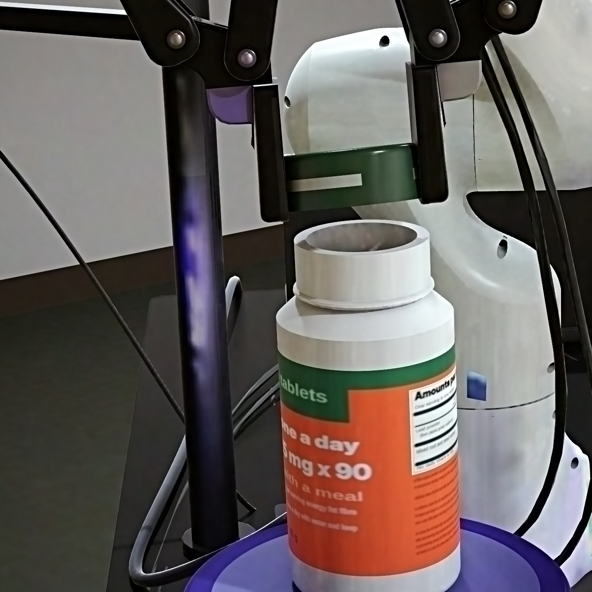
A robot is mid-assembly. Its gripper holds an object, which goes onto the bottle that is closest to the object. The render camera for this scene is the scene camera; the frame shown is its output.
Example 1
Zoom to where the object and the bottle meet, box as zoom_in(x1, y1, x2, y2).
zoom_in(260, 80, 550, 370)
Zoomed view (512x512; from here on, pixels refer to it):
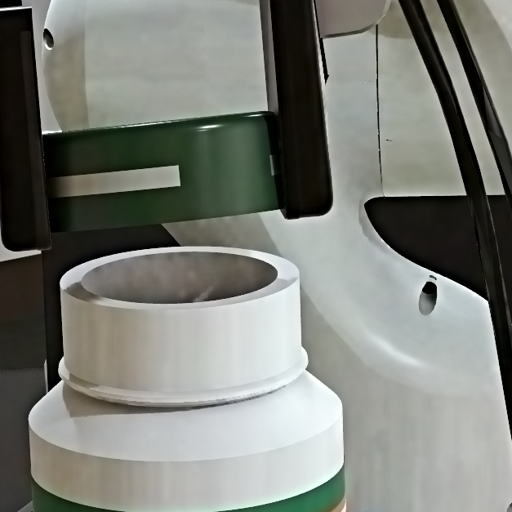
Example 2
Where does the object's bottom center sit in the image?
[166, 219]
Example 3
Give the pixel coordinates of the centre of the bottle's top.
[179, 276]
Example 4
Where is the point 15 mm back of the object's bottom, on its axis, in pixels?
[156, 123]
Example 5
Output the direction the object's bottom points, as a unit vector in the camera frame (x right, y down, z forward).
[0.10, 0.99, 0.08]
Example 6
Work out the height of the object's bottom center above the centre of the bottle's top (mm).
10 mm
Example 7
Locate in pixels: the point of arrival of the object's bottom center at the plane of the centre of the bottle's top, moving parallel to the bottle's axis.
[169, 283]
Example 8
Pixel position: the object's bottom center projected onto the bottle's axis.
[176, 213]
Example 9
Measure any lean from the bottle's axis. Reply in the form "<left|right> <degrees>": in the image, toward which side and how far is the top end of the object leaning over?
left 3
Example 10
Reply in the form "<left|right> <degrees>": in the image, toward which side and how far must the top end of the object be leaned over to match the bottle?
right 3
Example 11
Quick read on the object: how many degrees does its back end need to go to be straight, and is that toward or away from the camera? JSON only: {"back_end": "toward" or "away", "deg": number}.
{"back_end": "toward", "deg": 13}
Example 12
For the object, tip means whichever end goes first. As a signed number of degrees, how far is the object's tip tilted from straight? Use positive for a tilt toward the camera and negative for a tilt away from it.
+13°
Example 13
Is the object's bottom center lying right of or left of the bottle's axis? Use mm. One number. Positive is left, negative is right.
+2
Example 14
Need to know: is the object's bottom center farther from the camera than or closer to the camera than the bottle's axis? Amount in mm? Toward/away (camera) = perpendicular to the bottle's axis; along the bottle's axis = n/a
Closer, 3 mm
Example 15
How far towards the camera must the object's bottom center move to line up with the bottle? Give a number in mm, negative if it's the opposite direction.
-3
